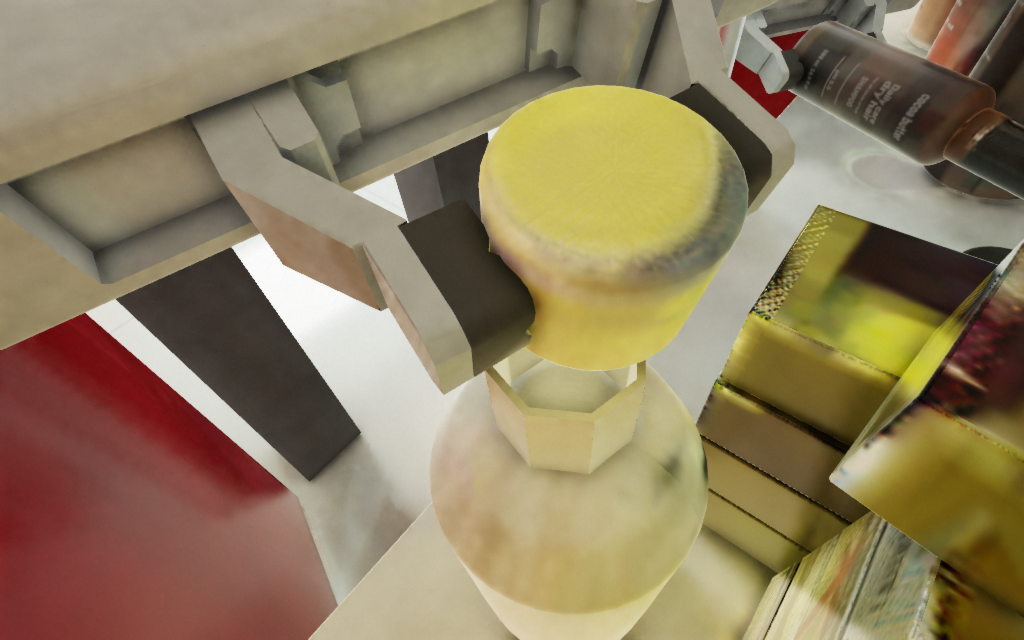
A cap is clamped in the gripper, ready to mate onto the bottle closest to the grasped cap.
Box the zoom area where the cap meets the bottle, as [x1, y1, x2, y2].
[310, 0, 780, 470]
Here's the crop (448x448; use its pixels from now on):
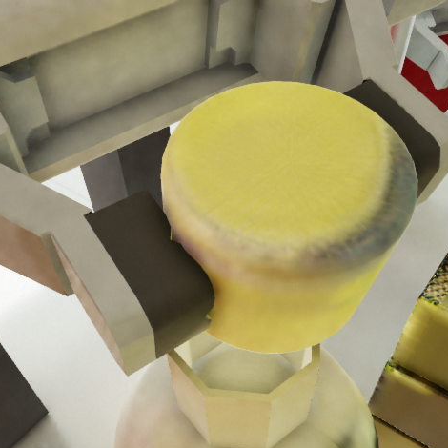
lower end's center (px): (264, 266)
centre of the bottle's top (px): (243, 331)
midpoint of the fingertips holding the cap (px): (306, 267)
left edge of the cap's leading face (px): (168, 258)
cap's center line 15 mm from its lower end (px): (278, 211)
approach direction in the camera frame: [0.08, 0.62, 0.78]
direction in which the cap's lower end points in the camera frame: [0.00, 0.47, 0.89]
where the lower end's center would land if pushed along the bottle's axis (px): (262, 295)
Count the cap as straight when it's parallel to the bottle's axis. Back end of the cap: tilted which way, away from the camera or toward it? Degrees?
Toward the camera, 10°
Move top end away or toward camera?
away
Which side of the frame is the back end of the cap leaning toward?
Right
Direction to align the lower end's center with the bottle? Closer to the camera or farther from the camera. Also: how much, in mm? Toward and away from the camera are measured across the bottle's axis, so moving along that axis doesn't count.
8.5 mm closer
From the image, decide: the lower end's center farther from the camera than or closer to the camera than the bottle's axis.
farther
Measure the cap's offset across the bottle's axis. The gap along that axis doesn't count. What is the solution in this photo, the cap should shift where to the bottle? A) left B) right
A
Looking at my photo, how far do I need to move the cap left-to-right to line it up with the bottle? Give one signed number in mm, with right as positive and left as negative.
-3.2 mm
